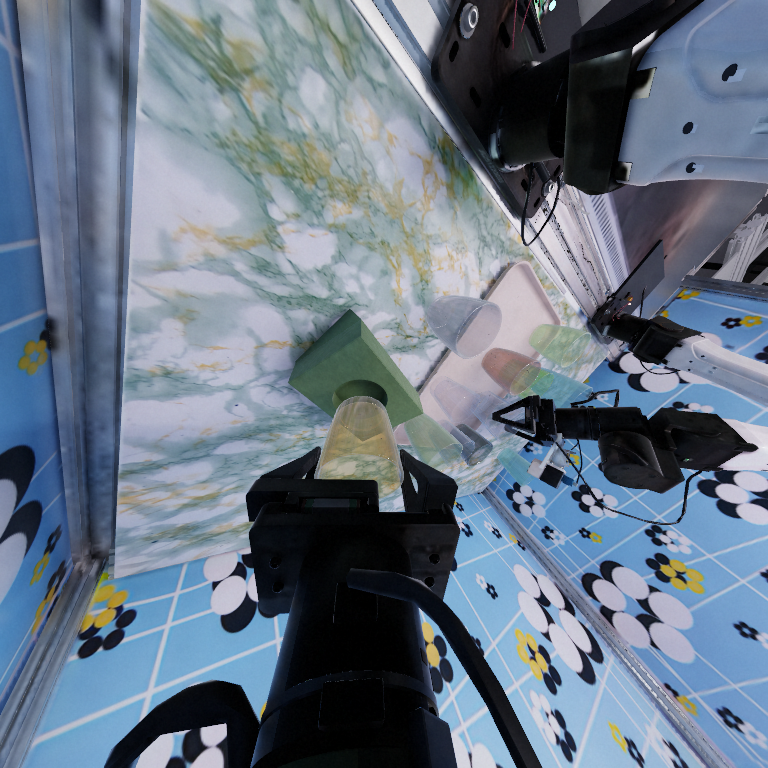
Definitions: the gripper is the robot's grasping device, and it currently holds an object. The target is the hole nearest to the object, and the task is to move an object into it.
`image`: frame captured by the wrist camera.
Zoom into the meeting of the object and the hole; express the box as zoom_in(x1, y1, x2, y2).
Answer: zoom_in(250, 310, 450, 510)
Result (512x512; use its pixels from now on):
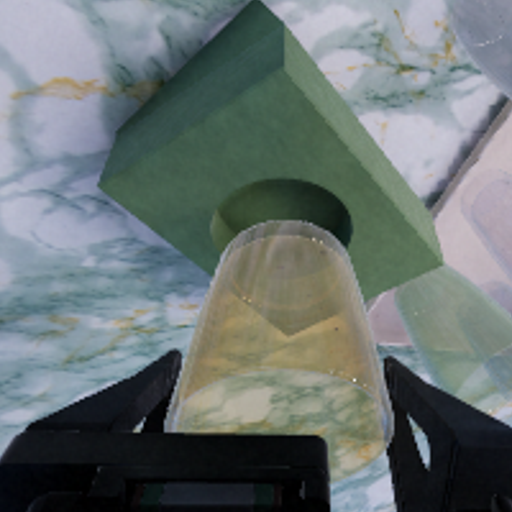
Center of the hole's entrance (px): (282, 232)
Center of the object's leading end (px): (285, 265)
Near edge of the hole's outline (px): (282, 178)
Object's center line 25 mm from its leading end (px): (284, 310)
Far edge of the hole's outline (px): (282, 279)
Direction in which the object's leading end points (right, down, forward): [-0.07, -0.60, 0.80]
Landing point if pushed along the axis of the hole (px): (285, 227)

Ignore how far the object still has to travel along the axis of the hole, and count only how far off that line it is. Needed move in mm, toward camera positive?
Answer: -3.5 mm
